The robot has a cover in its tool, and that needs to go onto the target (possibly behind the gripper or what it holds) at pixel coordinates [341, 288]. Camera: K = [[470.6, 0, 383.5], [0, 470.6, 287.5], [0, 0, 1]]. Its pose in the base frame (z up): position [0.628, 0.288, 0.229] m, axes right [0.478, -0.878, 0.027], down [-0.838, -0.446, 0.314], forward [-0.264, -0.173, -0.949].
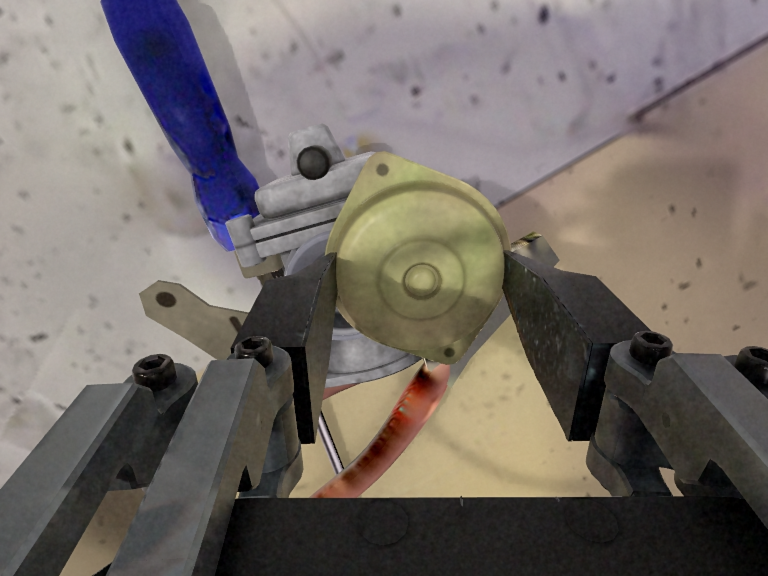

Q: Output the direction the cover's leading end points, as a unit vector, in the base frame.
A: [0.05, 0.02, -1.00]
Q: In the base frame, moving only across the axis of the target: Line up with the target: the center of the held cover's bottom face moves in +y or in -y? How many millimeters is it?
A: 15.3 mm +y
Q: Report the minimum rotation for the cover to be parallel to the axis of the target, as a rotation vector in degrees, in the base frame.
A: [-1, 3, 0]
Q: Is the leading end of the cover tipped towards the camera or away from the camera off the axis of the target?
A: Towards
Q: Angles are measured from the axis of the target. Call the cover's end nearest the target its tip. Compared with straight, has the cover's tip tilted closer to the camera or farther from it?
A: Closer to the camera.
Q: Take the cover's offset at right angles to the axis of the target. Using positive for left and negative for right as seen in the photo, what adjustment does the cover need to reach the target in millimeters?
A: +22.4 mm
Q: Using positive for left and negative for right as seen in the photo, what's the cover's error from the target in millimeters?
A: -22.4 mm
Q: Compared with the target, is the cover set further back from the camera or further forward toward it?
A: Further forward
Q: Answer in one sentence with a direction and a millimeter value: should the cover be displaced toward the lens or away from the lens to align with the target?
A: It should be displaced 7.1 mm away from the lens.
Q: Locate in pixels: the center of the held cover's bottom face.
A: x=418, y=267
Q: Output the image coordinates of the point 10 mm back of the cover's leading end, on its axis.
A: x=421, y=279
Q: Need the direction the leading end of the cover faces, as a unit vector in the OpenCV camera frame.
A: [-0.02, -0.37, 0.93]
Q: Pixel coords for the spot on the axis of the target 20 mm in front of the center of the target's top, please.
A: x=337, y=313
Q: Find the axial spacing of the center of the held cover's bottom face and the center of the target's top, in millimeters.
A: 5.9
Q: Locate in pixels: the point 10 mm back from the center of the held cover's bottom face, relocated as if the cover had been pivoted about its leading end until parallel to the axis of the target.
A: x=421, y=277
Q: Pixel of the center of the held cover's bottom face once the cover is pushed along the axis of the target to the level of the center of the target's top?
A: x=416, y=261
